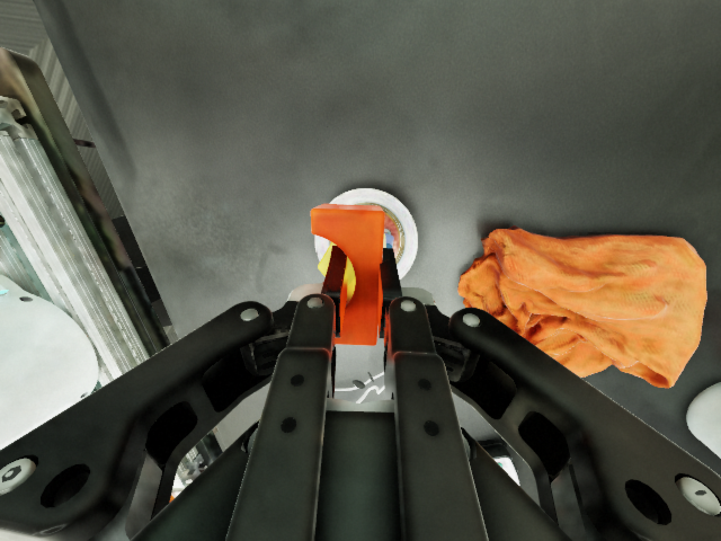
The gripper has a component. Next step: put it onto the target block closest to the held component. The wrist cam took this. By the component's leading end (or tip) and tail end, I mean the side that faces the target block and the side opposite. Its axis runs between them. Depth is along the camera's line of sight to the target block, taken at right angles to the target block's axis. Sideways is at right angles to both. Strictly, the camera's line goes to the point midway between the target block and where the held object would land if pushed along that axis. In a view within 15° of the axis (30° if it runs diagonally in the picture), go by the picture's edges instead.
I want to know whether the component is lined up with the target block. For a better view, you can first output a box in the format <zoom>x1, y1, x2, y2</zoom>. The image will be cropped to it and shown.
<zoom>280, 190, 470, 380</zoom>
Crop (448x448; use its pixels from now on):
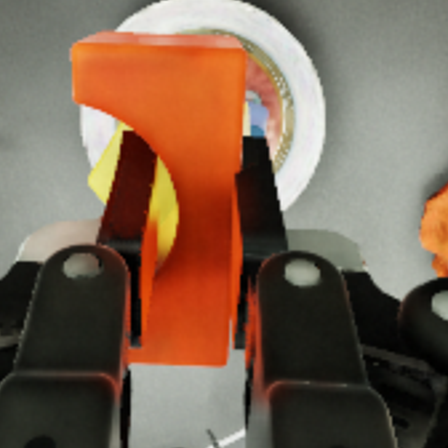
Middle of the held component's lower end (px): (164, 173)
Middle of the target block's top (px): (168, 179)
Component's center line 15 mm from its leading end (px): (160, 194)
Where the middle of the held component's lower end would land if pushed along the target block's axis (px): (173, 158)

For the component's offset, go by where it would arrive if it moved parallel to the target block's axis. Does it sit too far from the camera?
No.

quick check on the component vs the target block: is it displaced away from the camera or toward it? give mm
toward the camera, 5 mm

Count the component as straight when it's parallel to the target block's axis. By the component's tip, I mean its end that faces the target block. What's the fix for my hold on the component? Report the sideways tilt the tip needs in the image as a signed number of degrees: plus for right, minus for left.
6.1°

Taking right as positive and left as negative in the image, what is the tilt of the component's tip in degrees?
-6.1°
